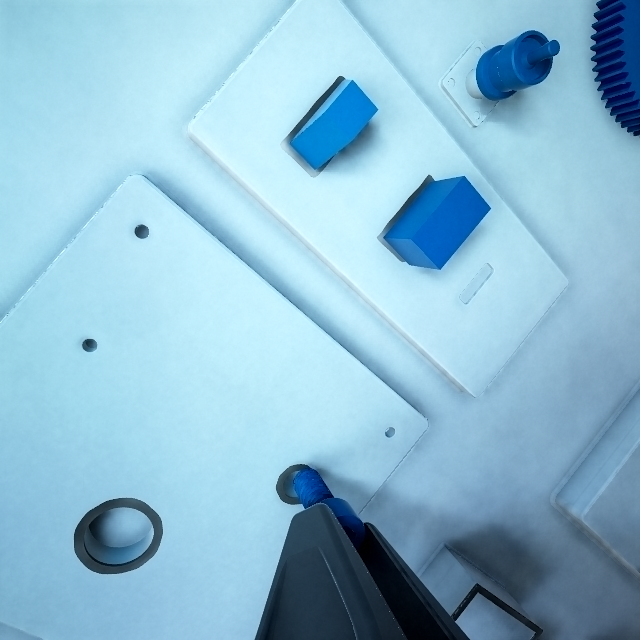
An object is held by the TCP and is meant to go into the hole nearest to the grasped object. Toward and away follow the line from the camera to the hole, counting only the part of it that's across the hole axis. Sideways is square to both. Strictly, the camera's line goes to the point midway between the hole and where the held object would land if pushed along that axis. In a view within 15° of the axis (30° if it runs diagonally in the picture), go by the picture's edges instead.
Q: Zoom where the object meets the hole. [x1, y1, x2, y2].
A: [220, 400, 330, 510]
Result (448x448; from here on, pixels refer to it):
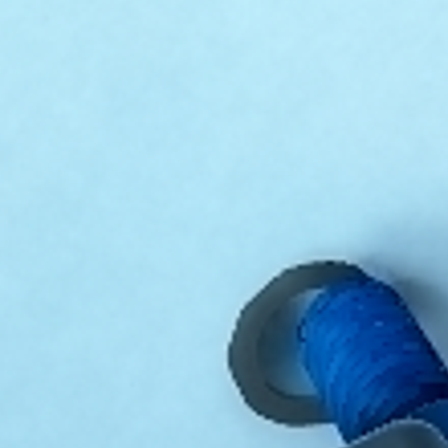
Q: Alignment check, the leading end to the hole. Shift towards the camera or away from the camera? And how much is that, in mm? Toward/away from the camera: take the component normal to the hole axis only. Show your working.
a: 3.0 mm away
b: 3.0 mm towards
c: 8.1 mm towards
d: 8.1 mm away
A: Leading end at [349, 326], hole at [315, 345]
Gap along the axis ≈ 4.8 mm
Pushed straight in, it lands at [331, 293]
Its miss has a component of 36.9 px towards the camera
Scale that way ≈ 12.15 px/mm
Offset = 36.9 / 12.15 = 3.0 mm
So: a
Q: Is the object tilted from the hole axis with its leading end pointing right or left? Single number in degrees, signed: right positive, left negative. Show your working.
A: Leading end at [349, 326]
10 mm back along its center line: [394, 402]
If it were straight, that would be at [392, 404]
The difference has a component of 3.3 px right
At about 15.83 px/mm, that's 3.3 / 15.83 = 0.2 mm
Its back end leans asin(0.2 / 10) = 1° that way, so its leading end points left
So: -1
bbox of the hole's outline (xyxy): [256, 288, 374, 402]
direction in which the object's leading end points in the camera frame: [-0.32, -0.17, 0.93]
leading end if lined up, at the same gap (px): [333, 380]
